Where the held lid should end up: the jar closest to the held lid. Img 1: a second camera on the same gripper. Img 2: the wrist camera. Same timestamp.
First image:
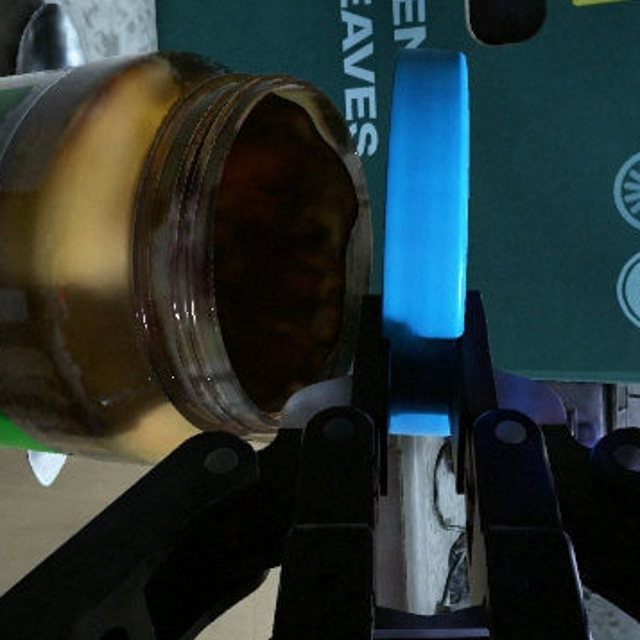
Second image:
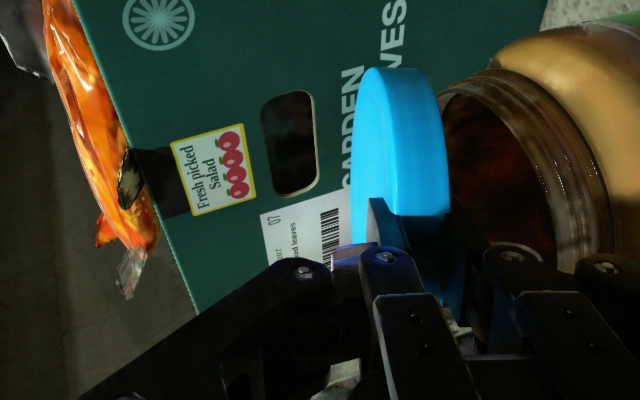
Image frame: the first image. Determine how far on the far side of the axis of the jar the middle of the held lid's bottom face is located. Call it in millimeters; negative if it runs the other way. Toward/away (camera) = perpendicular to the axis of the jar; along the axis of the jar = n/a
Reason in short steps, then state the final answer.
The first image: leading end at [394, 238], jar at [307, 249]
The second image: leading end at [411, 204], jar at [475, 207]
Let g be the gap along the axis, d the offset away from the first image's camera, and s the offset downward in the first image
s ≈ -2.2 mm
In the first image it looks 21.6 mm out along the axis: 0.89 g + 0.46 d = 21.6
In the second image it looks -8.2 mm across the axis (down is positive): -0.87 d - 0.49 s = -8.2
Solving: g = 18.8 mm, d = 10.7 mm
=> +10.7
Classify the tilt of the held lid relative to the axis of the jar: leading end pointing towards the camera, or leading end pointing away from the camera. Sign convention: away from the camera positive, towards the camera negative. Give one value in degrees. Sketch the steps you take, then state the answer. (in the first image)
If it were straight, the held lid would be seen about 69° from end-on
It's seen about 87° from end-on
Its back end leans 87 - 69 = 18° away from the camera, so its leading end points towards the camera
=> -18
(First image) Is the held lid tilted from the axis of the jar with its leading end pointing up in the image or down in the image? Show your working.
Leading end at [394, 238]
10 mm back along its center line: [433, 240]
If it were straight, that would be at [431, 237]
The difference has a component of 2.2 px down in the image
At about 4.01 px/mm, that's 2.2 / 4.01 = 0.5 mm
Its back end leans asin(0.5 / 10) = 3° that way, so its leading end points up in the image
=> Up
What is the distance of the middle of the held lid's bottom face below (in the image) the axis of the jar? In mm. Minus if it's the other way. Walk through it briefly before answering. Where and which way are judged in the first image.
Leading end at [394, 238], jar at [307, 249]
Gap along the axis ≈ 18.9 mm
Pushed straight on, it lands at [326, 240]
Its miss has a component of 8.6 px up in the image
Scale that way ≈ 3.94 px/mm
Offset = 8.6 / 3.94 = 2.2 mm
=> -2.2
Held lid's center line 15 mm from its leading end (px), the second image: [369, 205]
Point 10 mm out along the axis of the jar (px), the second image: [449, 216]
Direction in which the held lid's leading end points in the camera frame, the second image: [1.00, -0.02, 0.07]
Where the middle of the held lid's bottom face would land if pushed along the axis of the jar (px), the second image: [458, 189]
